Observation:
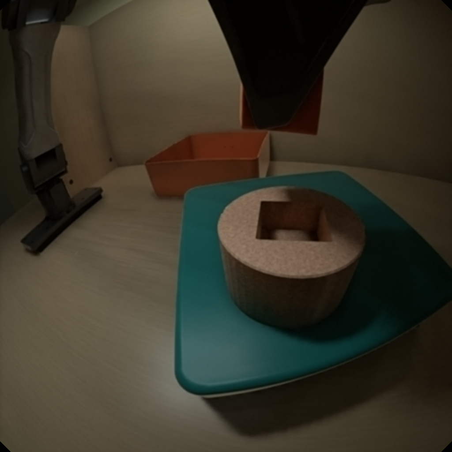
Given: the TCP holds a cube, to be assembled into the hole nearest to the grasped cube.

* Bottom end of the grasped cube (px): [274, 125]
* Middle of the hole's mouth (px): [293, 218]
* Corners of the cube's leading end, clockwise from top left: [239, 119], [298, 124], [317, 136], [241, 129]
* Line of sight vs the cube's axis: 81°
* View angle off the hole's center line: 56°
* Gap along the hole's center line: 37 mm
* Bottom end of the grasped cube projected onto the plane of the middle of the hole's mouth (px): [275, 197]

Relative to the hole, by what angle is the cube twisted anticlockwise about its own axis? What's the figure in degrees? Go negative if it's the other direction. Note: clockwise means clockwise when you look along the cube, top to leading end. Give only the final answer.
9

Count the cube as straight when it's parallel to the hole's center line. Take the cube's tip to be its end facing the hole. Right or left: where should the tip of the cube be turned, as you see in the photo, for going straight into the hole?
right

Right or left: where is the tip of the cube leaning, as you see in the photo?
left

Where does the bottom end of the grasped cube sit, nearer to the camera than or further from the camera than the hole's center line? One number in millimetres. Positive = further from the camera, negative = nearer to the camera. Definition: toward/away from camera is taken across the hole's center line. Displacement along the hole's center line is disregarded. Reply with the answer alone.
18

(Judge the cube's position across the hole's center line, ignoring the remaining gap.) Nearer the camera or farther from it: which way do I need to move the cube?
Nearer the camera.

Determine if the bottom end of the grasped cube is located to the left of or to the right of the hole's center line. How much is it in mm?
Left, 9 mm

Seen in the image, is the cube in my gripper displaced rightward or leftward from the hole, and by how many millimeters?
Leftward, 9 mm
